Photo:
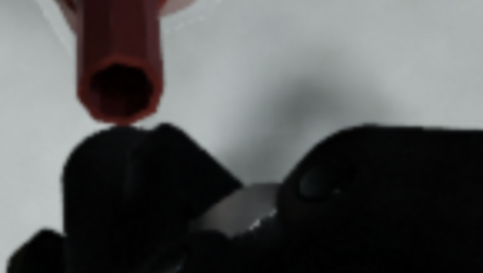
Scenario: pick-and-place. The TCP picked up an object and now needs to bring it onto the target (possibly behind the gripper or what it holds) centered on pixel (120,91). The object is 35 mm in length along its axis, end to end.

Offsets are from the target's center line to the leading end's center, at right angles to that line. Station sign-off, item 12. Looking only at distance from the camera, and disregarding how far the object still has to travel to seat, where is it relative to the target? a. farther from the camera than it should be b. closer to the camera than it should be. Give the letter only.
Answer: a
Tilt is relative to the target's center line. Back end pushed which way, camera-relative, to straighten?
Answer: Away from the camera.
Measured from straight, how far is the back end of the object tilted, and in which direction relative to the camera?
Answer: 8°, toward the camera
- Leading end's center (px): [123, 180]
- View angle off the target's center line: 34°
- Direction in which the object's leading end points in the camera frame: [-0.14, -0.52, 0.84]
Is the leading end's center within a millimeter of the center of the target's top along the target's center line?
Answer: No
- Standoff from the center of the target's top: 17.6 mm
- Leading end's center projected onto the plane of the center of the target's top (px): [120, 106]
